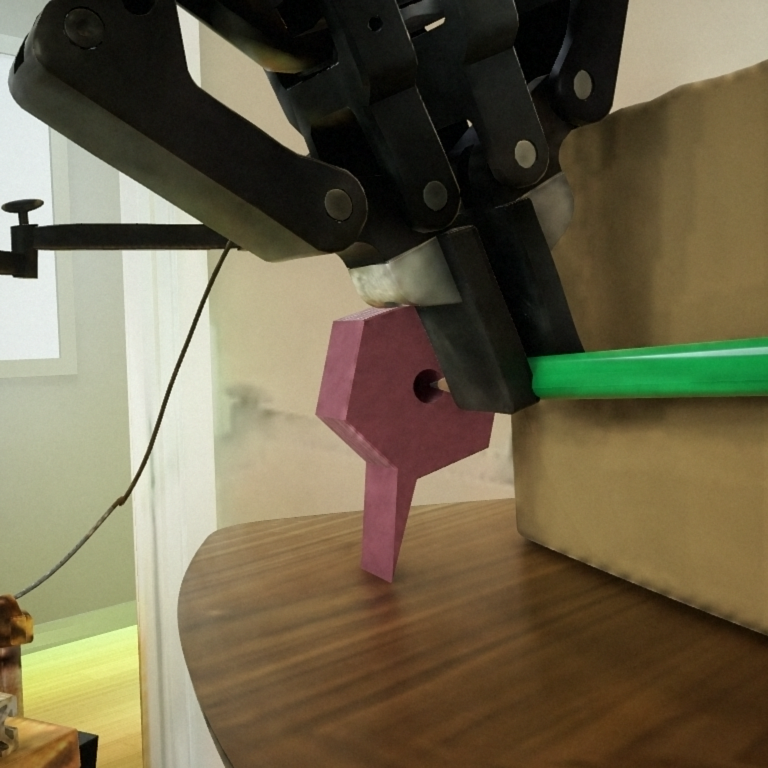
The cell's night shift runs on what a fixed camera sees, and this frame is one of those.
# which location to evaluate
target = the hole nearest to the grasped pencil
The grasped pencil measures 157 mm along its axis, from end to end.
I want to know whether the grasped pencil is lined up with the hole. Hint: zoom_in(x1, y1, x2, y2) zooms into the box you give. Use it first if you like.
zoom_in(400, 340, 500, 440)
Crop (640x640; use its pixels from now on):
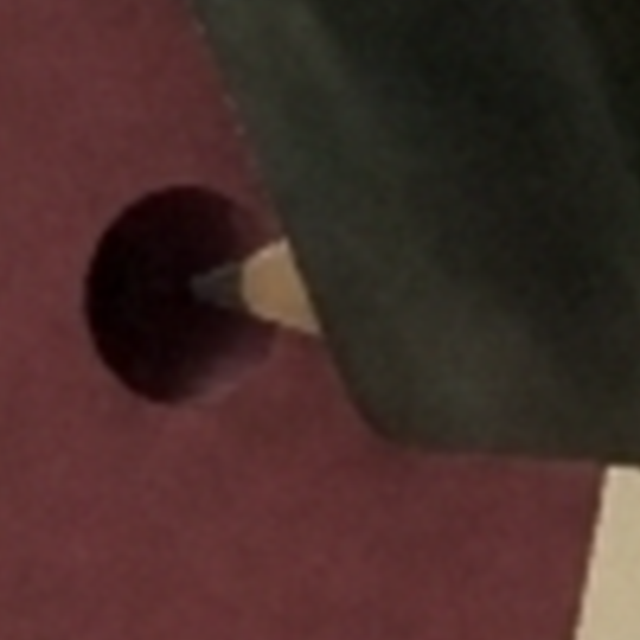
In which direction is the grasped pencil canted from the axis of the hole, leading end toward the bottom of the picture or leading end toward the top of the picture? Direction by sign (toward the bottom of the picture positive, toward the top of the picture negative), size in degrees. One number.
4.0
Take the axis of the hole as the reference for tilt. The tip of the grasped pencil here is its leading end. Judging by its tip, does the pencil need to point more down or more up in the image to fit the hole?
up
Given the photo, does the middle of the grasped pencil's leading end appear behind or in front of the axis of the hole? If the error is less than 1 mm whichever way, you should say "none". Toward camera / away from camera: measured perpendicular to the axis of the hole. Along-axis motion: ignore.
none
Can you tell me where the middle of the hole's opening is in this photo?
(184, 296)
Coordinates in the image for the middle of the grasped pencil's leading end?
(194, 288)
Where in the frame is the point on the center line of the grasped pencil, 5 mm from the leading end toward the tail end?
(259, 285)
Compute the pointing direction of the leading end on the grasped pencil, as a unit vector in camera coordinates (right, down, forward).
[-0.43, 0.03, 0.90]
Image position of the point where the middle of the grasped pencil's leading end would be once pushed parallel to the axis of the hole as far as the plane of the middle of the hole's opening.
(176, 286)
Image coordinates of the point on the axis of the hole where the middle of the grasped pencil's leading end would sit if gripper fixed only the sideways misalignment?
(202, 298)
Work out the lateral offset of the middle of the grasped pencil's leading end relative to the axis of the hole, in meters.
0.0005
